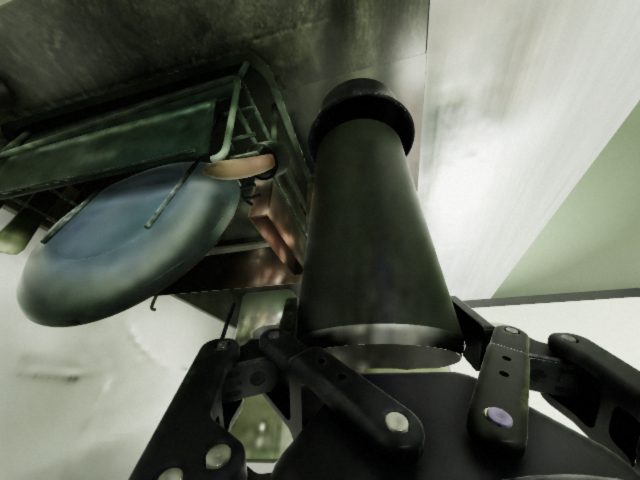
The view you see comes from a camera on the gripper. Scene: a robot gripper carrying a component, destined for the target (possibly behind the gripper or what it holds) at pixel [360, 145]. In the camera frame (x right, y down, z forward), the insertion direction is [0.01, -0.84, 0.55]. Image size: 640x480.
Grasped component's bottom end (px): (358, 157)
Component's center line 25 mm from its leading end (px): (360, 178)
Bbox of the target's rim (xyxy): [310, 95, 411, 181]
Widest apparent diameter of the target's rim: 103 px
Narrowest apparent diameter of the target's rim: 83 px
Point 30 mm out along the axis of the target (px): (363, 170)
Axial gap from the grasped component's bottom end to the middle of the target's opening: 4.4 mm
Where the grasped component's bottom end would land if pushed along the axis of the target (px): (358, 154)
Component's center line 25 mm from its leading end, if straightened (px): (361, 178)
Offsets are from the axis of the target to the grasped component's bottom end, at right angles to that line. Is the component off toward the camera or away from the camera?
away from the camera
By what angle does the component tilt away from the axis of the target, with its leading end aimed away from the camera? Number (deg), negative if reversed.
1
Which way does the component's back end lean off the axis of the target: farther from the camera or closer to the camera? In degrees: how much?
1° closer
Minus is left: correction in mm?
2.2 mm
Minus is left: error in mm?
-2.2 mm
